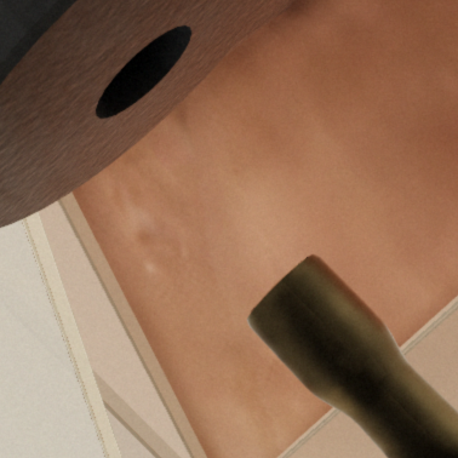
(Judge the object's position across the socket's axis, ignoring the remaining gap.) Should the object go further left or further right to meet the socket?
right
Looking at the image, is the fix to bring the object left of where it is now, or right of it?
The fix is to bring it right.
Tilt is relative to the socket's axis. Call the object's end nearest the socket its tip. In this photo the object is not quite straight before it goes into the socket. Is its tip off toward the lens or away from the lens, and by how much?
Away from the lens, 13°
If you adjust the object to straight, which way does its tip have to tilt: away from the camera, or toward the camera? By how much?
Toward the camera, 13 degrees
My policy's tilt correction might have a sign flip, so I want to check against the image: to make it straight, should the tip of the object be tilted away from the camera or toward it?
The tip should be tilted toward the camera.
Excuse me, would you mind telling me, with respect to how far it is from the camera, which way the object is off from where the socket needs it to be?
Too far from the camera
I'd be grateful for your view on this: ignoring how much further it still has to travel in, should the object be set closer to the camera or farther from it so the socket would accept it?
closer
